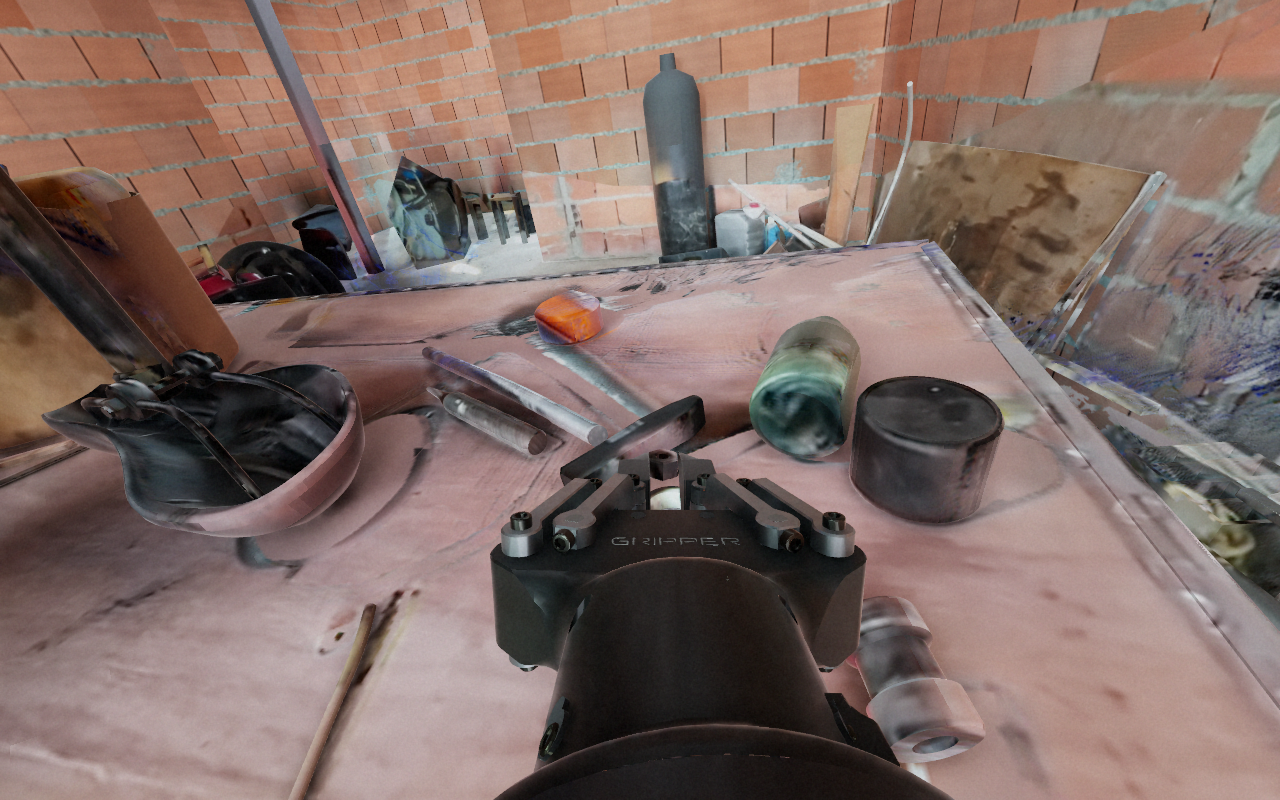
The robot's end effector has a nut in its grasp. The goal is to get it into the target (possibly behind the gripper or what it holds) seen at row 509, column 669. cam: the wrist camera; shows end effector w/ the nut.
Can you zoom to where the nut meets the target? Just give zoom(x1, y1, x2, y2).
zoom(590, 420, 720, 550)
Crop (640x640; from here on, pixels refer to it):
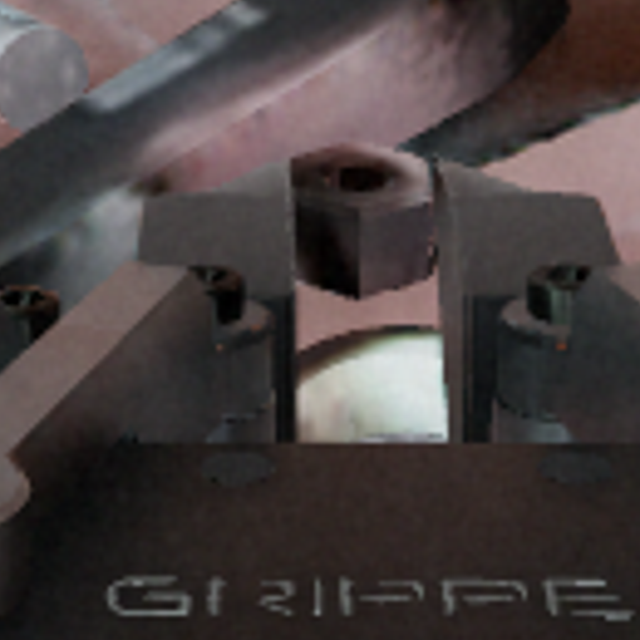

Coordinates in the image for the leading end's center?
(356, 264)

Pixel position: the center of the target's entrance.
(389, 440)

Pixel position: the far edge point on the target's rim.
(377, 356)

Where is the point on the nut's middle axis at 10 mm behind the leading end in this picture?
(357, 173)

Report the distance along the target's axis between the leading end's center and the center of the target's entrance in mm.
28.9 mm

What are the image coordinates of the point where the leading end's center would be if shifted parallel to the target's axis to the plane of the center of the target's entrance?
(387, 472)

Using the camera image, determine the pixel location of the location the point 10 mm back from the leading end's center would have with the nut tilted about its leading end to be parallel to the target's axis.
(344, 185)

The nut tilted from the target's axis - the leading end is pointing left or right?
left

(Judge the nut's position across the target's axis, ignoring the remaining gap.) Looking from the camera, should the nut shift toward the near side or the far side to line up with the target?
Far side

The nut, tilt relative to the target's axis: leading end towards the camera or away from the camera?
towards

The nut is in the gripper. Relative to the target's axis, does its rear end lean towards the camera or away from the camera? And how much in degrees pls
11° away

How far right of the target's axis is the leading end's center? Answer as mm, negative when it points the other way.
-0.7
